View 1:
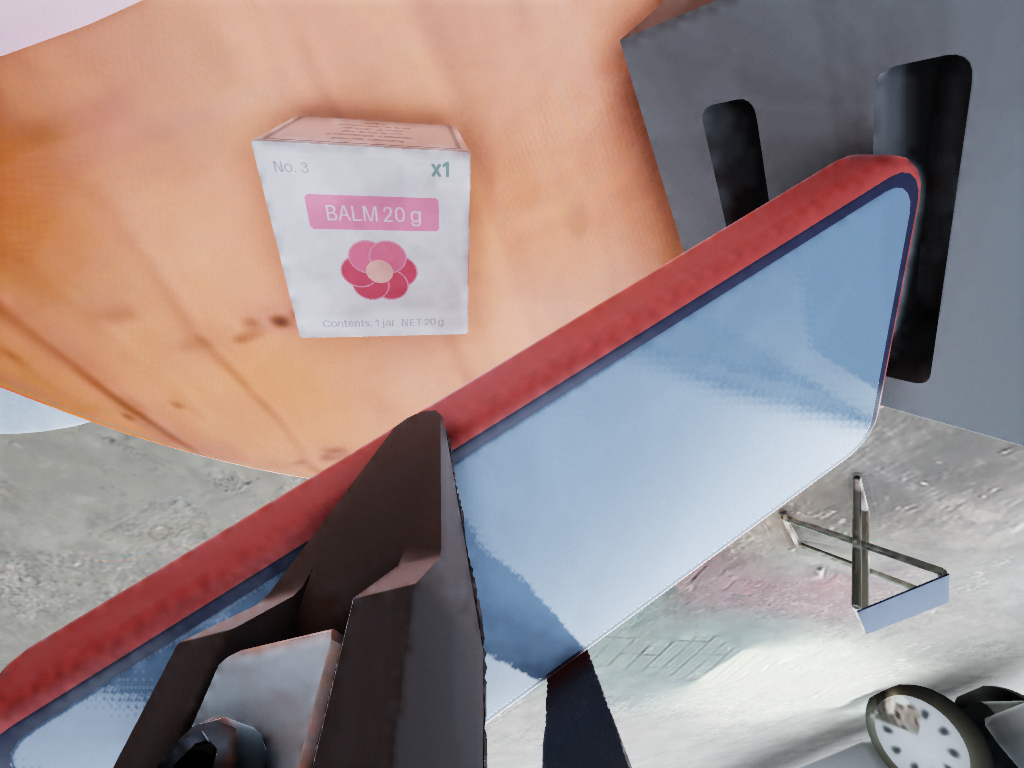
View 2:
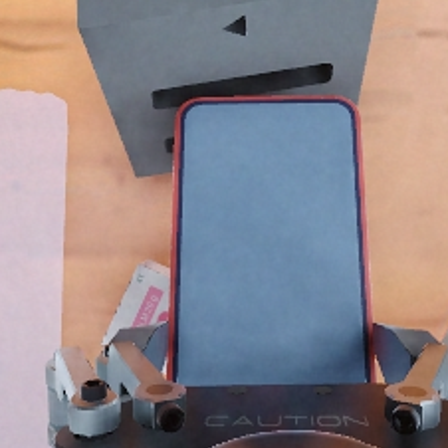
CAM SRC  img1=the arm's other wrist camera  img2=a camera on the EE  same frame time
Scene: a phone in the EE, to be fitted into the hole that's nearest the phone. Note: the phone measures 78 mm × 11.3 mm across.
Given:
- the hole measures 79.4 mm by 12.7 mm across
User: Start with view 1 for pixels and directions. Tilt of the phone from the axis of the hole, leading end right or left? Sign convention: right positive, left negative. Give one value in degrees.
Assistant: 14.3

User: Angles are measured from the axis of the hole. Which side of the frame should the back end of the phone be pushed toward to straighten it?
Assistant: Right

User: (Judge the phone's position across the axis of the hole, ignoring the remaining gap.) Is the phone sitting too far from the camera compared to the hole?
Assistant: Yes

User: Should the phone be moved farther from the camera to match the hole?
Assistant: No

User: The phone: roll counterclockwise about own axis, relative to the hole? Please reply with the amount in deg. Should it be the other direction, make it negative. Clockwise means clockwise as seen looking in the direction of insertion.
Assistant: -0.6
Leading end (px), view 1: (874, 314)
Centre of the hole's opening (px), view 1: (907, 260)
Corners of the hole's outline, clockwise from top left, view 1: (874, 70), (976, 48), (928, 386), (870, 372)
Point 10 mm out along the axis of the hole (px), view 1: (883, 291)
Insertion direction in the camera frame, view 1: [0.68, -0.71, 0.20]
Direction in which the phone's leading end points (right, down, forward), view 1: [0.84, -0.52, 0.14]
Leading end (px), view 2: (267, 100)
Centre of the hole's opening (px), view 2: (242, 86)
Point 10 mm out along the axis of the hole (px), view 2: (245, 104)
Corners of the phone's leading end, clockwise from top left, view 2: (188, 95), (346, 93), (343, 105), (191, 106)
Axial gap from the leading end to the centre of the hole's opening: 7.5 mm
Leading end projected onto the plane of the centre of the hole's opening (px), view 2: (264, 86)
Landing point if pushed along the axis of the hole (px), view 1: (891, 292)

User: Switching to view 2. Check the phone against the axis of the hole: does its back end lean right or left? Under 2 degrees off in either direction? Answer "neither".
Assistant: Left

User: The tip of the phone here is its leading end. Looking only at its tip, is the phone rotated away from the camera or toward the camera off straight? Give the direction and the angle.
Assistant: Toward the camera, 10.5°

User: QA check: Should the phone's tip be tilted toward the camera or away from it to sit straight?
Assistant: The tip should be tilted 10.5° away from the camera.

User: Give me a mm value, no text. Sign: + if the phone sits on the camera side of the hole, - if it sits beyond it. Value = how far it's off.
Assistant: -3.5

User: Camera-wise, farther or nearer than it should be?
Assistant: Farther
